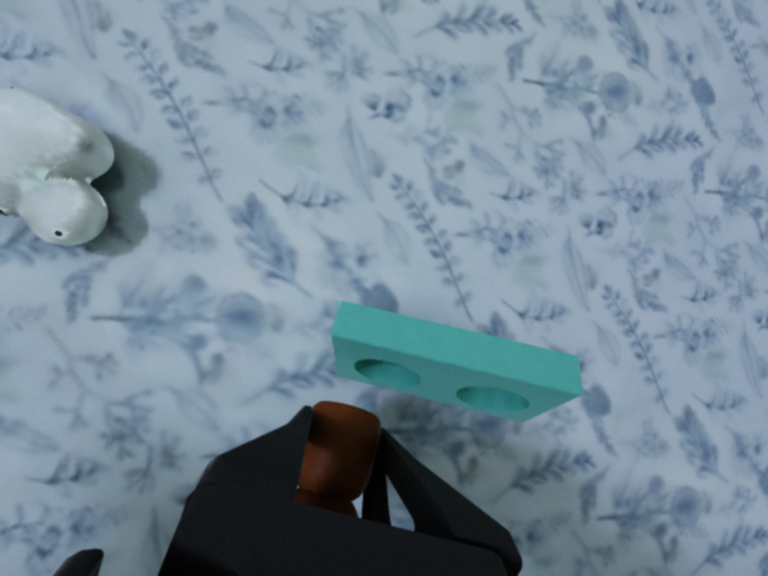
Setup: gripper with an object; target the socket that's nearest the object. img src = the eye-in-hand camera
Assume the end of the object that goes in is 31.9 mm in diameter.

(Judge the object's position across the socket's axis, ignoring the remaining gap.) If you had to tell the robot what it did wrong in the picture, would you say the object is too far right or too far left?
I'd say it's too far left.
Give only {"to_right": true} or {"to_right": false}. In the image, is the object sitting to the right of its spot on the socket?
{"to_right": false}
